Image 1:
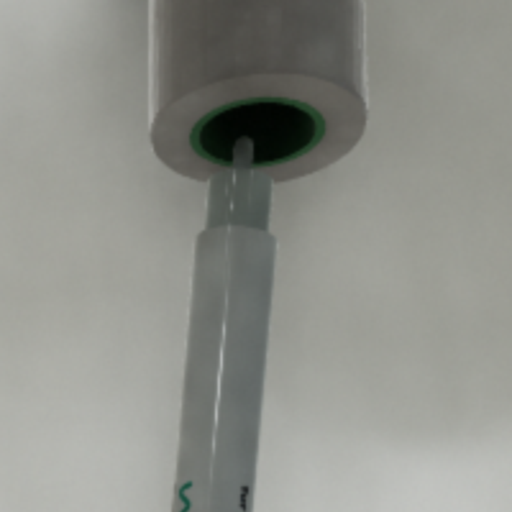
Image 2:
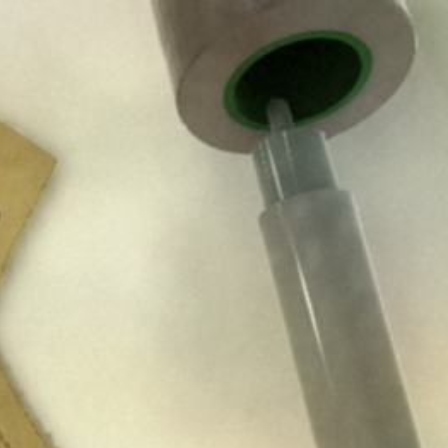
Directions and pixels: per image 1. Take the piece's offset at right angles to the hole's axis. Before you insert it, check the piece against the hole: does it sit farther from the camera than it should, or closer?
Closer

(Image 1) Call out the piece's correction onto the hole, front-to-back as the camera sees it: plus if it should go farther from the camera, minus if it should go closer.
+3.2 mm

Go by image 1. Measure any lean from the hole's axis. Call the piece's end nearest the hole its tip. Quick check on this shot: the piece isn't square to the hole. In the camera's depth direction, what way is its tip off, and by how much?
Toward the camera, 4°

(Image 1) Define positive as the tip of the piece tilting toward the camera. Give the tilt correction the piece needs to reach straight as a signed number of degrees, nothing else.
-4

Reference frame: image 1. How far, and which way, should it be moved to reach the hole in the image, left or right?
1.7 mm right

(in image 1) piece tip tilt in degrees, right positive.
6
